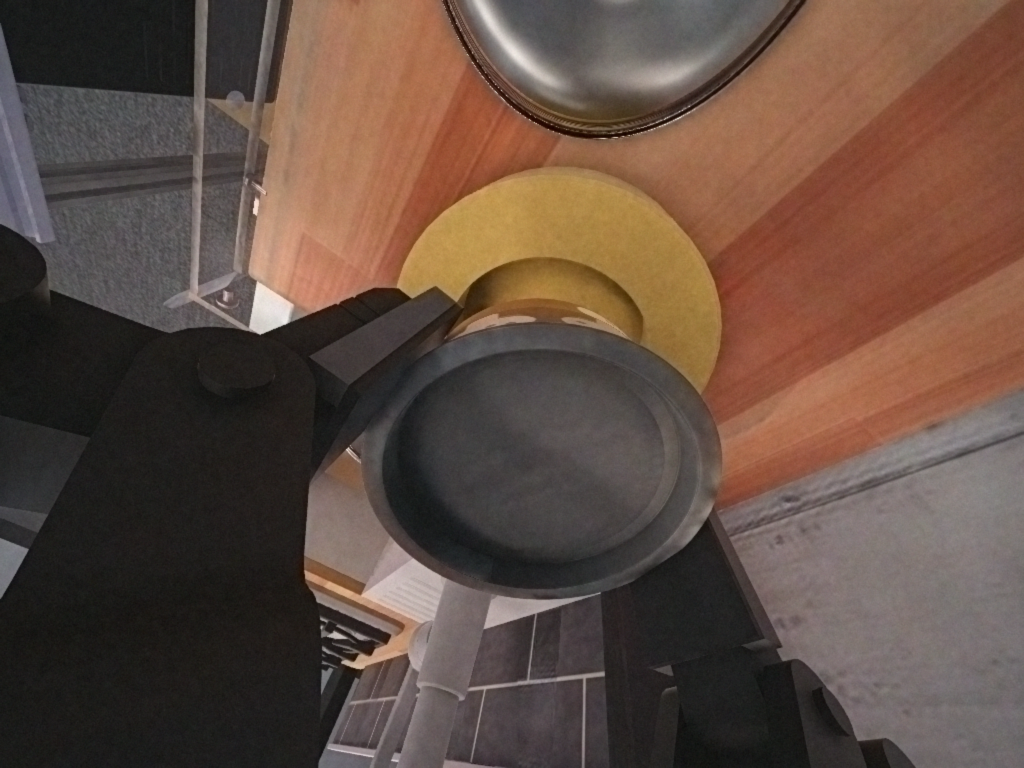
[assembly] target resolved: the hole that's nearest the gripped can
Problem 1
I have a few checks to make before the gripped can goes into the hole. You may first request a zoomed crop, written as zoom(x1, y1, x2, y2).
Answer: zoom(340, 180, 740, 580)
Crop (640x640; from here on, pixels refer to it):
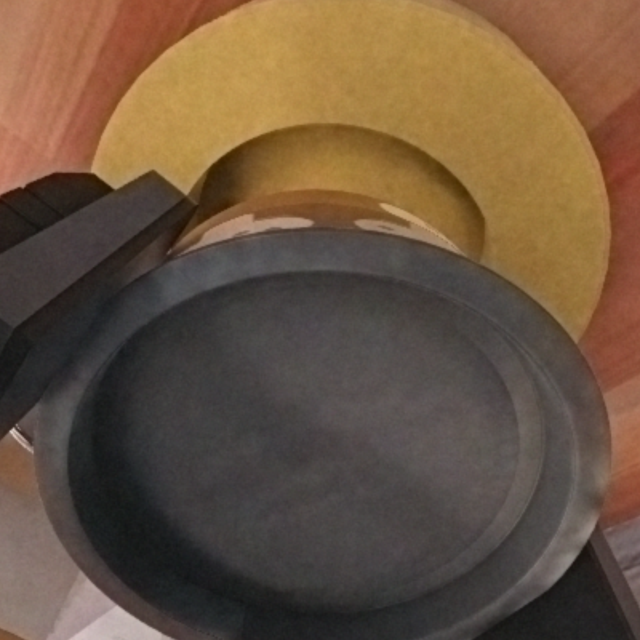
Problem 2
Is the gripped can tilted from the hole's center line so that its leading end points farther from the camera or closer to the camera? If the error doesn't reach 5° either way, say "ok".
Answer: Farther
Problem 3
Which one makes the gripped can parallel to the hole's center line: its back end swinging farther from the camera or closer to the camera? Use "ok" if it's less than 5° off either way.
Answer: Farther
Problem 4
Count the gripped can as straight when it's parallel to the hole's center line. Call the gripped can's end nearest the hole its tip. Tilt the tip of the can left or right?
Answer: Right
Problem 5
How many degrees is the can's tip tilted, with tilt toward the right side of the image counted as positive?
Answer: -7°
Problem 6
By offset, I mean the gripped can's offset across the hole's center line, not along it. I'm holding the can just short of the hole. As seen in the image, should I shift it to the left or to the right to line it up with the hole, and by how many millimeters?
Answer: To the left, 0.7 mm
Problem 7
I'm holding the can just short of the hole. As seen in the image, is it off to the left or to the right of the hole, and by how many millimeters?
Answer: To the right, 0.7 mm
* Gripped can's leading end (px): (311, 369)
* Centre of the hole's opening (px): (324, 287)
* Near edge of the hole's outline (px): (358, 126)
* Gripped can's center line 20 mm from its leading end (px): (313, 445)
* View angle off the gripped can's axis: 31°
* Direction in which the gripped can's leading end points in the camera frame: [0.05, -0.45, 0.89]
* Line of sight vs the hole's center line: 33°
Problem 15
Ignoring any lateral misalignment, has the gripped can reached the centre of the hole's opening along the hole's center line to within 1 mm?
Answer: No
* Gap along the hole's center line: 24.6 mm
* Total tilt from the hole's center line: 13°
